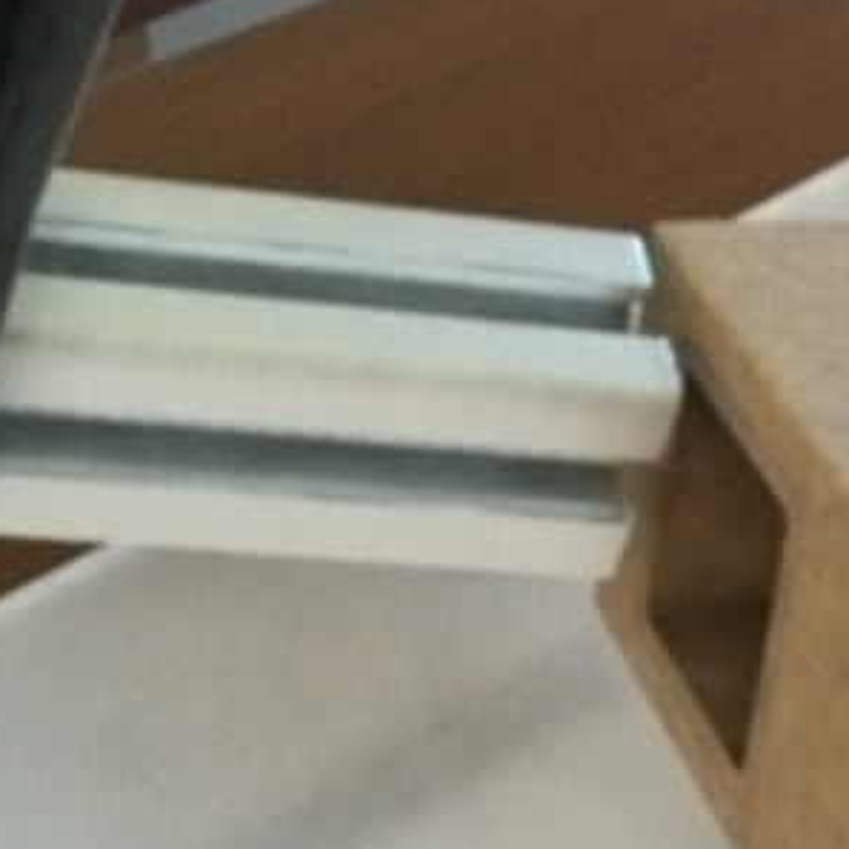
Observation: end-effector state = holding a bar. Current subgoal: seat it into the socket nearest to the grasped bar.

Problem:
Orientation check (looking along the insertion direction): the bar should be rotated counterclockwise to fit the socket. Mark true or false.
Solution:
True

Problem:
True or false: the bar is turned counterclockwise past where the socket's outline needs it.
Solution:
False

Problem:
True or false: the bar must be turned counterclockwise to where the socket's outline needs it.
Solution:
True

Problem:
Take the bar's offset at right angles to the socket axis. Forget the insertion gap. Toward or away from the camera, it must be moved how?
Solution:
Toward the camera

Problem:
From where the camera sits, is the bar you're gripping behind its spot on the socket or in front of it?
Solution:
Behind

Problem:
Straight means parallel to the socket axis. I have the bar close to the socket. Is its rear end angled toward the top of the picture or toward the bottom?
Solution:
Top

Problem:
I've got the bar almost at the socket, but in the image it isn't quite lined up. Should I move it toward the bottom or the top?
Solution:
bottom

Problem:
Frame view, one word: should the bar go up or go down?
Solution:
down
